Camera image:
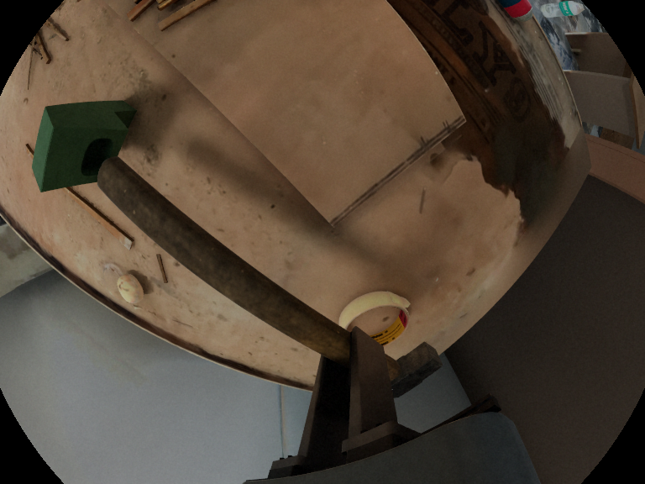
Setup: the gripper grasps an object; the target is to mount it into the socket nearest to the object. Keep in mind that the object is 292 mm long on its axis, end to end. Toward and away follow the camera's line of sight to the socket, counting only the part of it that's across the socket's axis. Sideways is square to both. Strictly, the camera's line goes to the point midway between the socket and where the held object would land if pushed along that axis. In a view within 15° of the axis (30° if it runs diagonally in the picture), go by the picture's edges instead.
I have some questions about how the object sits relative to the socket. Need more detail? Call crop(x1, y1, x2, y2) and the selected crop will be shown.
crop(30, 70, 210, 250)
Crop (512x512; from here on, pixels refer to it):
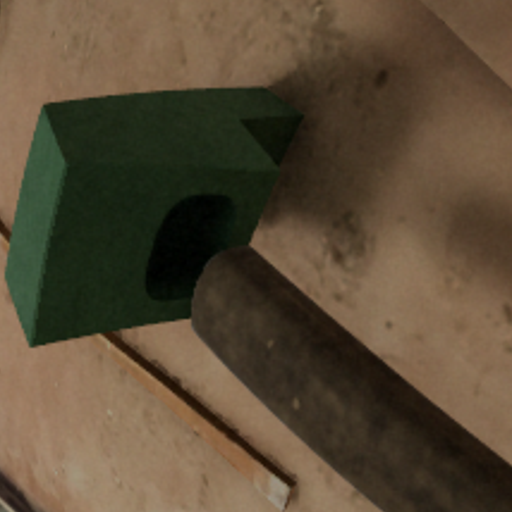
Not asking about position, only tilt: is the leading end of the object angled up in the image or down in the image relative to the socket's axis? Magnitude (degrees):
Down, 8°
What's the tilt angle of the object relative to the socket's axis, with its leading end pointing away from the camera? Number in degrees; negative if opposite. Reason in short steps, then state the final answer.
If it were straight, the object would be seen about 47° from end-on
It's seen about 54° from end-on
Its back end leans 54 - 47 = 7° farther from the camera, so its leading end points closer to the camera
Answer: -7
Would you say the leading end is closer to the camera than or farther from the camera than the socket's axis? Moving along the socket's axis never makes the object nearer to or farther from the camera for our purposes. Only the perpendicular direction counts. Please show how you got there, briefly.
Leading end at (215, 282), socket at (190, 248)
Gap along the axis ≈ 12.2 mm
Pushed straight in, it lands at (197, 255)
Its miss has a component of 9.7 px farther from the camera
Scale that way ≈ 2.68 px/mm
Offset = 9.7 / 2.68 = 3.6 mm
Answer: Farther
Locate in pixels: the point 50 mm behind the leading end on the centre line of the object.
(344, 403)
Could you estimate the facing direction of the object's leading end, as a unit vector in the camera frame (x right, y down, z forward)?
[-0.76, -0.60, -0.26]
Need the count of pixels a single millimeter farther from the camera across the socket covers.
2.7
